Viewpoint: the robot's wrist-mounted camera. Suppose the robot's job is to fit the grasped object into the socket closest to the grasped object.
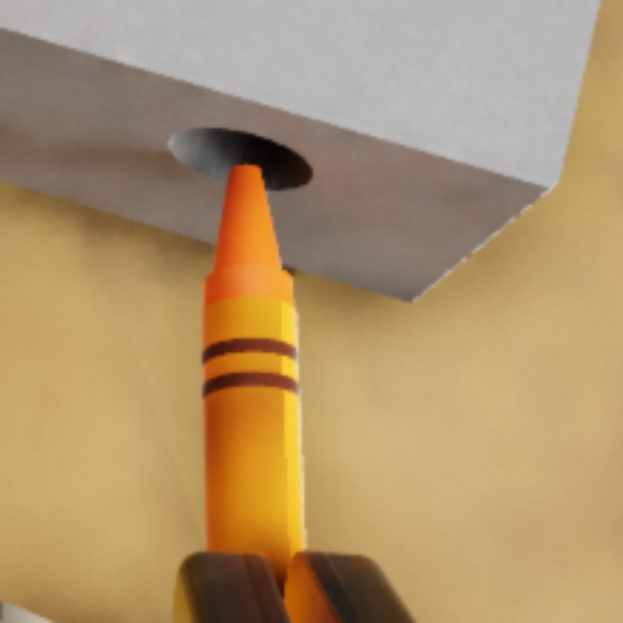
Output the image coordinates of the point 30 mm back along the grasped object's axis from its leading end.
x=253, y=492

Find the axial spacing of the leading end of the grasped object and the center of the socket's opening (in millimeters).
0 mm

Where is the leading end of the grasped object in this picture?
x=244, y=167

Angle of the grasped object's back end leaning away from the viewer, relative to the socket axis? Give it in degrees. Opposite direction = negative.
-5

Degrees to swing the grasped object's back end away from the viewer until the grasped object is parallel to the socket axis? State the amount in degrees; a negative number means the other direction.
5

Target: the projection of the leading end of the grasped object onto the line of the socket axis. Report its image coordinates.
x=240, y=159

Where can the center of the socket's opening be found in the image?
x=240, y=159

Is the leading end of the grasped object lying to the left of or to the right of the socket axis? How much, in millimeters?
Right, 1 mm

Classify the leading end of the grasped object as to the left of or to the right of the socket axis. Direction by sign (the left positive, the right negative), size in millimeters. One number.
-1

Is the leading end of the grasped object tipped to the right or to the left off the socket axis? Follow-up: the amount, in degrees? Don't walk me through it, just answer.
Left, 15 deg

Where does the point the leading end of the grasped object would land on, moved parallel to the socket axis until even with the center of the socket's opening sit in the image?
x=244, y=167

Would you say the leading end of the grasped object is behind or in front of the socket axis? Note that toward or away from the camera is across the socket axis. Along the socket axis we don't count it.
Behind

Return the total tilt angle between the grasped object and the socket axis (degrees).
16 deg
